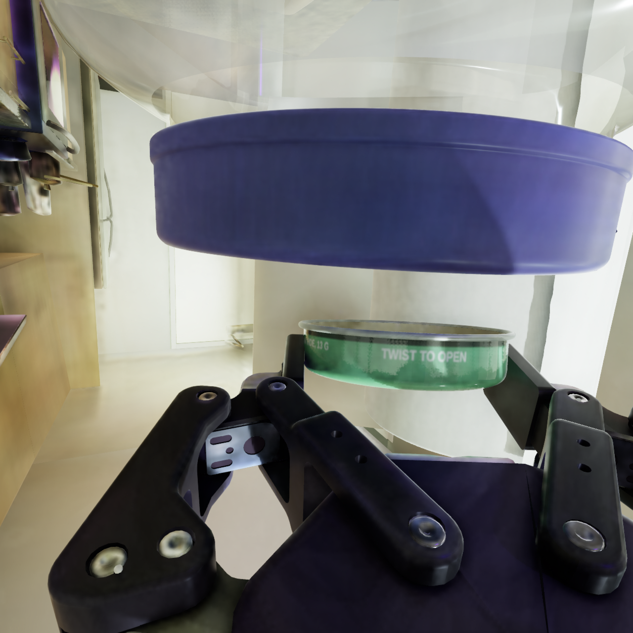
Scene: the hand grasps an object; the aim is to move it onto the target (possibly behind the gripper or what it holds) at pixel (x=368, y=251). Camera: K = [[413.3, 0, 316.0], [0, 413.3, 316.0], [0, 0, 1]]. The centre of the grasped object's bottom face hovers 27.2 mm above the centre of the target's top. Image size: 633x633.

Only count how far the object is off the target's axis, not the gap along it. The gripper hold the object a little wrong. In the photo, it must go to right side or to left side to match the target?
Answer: Left side

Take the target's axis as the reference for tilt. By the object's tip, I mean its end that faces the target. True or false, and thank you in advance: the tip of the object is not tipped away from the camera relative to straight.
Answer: False

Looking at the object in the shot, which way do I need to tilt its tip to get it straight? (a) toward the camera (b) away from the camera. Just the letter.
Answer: a

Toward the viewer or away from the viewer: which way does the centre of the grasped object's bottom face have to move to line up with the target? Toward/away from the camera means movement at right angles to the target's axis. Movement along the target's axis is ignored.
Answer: Toward

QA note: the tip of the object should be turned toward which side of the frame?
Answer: Right

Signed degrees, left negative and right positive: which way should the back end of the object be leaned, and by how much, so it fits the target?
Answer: -2.5°
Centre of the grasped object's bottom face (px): [401, 325]
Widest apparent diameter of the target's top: 439 px
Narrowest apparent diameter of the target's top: 27 px
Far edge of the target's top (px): [376, 244]
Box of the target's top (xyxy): [161, 238, 599, 276]
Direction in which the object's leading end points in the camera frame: [0.04, -1.00, -0.04]
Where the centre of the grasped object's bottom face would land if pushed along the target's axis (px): [409, 249]
